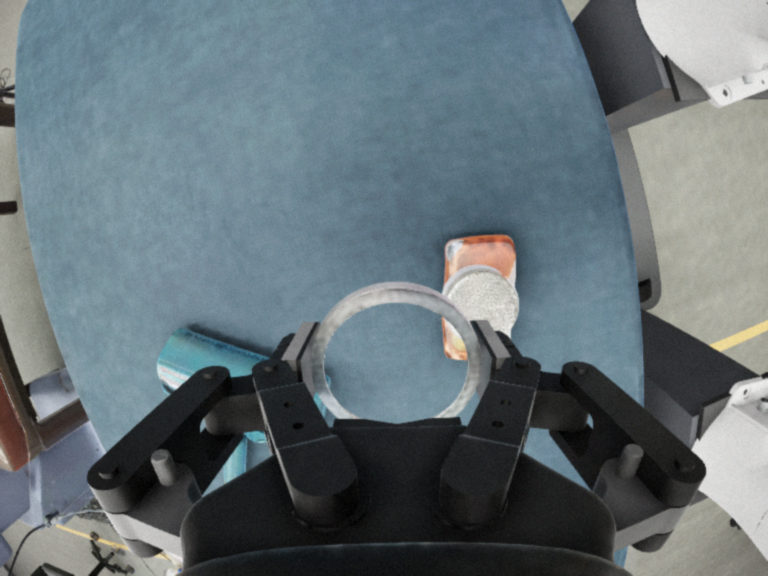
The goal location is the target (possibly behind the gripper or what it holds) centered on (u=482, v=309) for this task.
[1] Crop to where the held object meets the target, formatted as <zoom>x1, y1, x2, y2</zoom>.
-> <zoom>240, 180, 580, 520</zoom>
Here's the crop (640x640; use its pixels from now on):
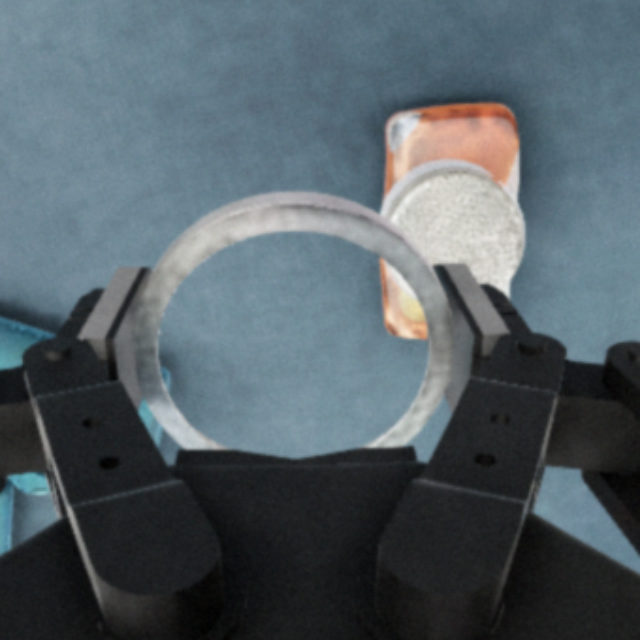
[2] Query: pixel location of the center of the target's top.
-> (455, 243)
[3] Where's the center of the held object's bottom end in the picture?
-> (293, 341)
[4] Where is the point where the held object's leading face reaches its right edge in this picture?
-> (447, 338)
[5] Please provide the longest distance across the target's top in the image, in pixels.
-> 141 px
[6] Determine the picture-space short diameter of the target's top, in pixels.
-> 134 px
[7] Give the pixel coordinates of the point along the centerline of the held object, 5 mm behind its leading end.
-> (293, 353)
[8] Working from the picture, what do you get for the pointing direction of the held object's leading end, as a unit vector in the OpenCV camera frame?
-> [0.02, -0.29, 0.96]
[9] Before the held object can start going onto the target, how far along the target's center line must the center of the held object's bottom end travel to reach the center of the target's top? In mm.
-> Hard to tell at this size: about 127 to 157 mm. A closer look would settle it.
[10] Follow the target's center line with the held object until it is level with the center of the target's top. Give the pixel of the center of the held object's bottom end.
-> (322, 201)
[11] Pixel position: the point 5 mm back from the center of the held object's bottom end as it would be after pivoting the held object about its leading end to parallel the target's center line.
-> (291, 351)
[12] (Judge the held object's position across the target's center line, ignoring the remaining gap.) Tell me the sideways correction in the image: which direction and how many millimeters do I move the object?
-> Right, 52.4 mm
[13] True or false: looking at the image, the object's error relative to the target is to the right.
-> False
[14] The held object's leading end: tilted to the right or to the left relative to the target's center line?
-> Left
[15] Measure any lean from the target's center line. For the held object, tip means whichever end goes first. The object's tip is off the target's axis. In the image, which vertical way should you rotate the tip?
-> Down
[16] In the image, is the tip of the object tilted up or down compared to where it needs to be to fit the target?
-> up
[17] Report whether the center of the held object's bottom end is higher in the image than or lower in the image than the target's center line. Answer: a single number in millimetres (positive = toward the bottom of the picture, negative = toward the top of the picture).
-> -15.5
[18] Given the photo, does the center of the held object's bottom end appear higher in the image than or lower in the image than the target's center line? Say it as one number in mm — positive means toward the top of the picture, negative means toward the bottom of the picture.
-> +15.5
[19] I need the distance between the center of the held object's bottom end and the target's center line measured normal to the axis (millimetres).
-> 54.7 mm
